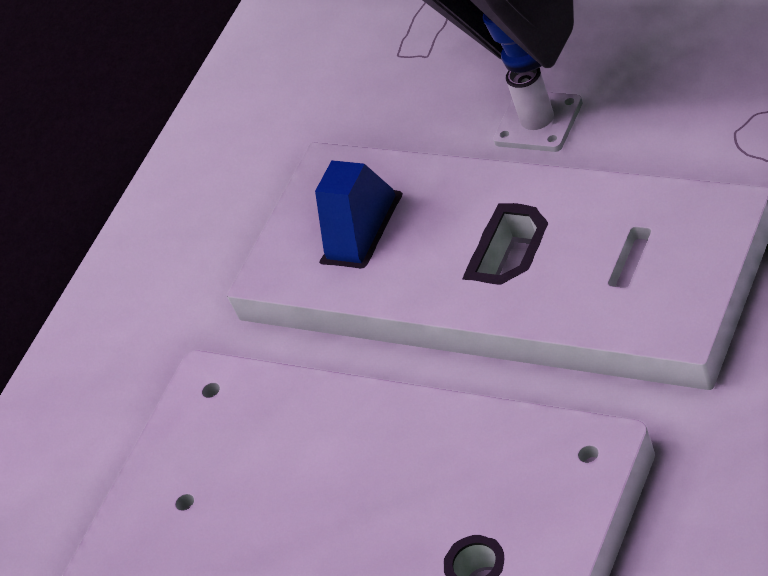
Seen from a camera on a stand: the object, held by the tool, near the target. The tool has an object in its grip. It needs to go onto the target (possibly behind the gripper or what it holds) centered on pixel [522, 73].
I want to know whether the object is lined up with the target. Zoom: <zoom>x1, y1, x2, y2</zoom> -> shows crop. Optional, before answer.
<zoom>460, 0, 580, 120</zoom>
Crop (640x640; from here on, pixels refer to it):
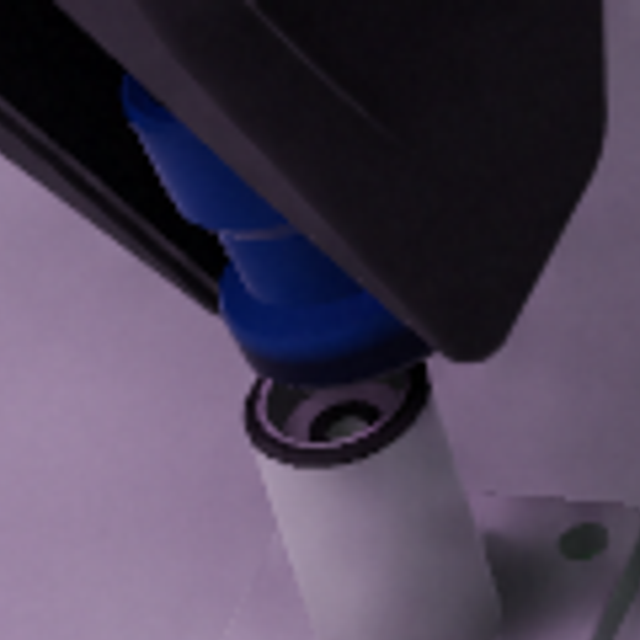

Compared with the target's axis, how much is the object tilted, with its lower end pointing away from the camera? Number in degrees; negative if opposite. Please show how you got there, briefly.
If it were straight, the object would be seen about 49° from end-on
It's seen about 59° from end-on
Its tail end leans 59 - 49 = 10° further from the camera, so its lower end points nearer to the camera
Answer: -10

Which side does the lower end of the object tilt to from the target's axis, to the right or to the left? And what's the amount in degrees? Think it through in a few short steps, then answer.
Lower end at (386, 293)
10 mm back along its center line: (294, 117)
If it were straight, that would be at (333, 125)
The difference has a component of 34.9 px to the left
At about 23.25 px/mm, that's 34.9 / 23.25 = 1.5 mm
Its tail end leans asin(1.5 / 10) = 9° that way, so its lower end points to the right
Answer: 9° right

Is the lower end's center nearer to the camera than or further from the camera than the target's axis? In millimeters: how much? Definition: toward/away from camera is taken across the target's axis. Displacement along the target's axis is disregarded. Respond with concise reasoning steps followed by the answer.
Lower end at (386, 293), target at (333, 391)
Gap along the axis ≈ 2.5 mm
Pushed straight on, it lands at (400, 335)
Its miss has a component of 32.6 px further from the camera
Scale that way ≈ 15.01 px/mm
Offset = 32.6 / 15.01 = 2.2 mm
Answer: 2.2 mm further
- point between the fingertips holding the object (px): (412, 224)
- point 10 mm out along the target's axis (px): (279, 225)
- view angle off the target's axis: 49°
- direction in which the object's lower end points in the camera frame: [0.44, 0.70, 0.57]
